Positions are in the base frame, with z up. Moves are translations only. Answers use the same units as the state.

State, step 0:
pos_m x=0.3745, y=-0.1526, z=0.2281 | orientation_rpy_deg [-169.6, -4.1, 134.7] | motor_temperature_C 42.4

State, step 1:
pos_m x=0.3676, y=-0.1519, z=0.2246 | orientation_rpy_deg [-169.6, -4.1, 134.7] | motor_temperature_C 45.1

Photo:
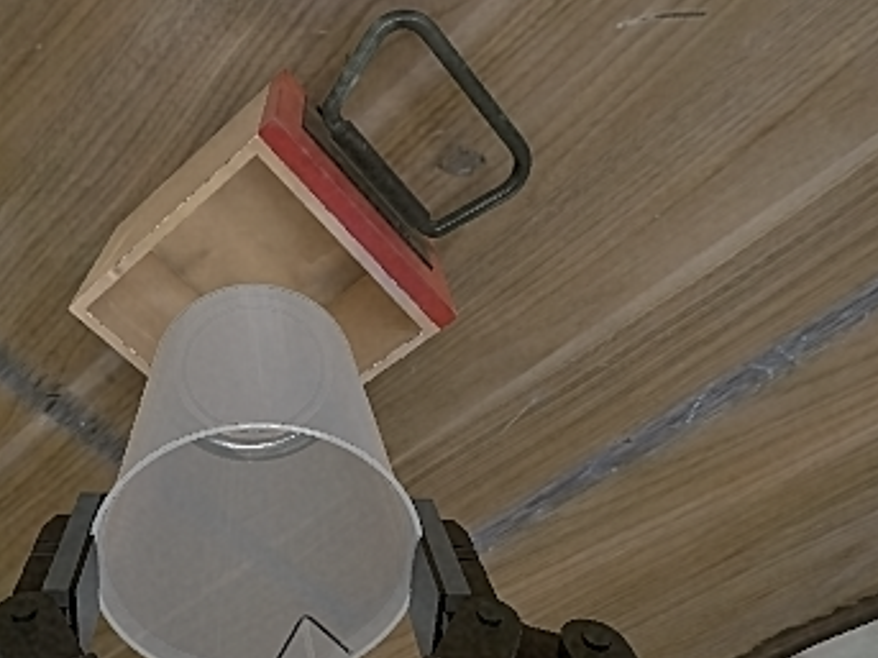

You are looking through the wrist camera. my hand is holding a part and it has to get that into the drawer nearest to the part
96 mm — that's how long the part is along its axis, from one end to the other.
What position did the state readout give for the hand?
x=0.3676, y=-0.1519, z=0.2246
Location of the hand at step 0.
x=0.3745, y=-0.1526, z=0.2281
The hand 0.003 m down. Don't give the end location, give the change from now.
x=0.0000, y=0.0000, z=-0.0030
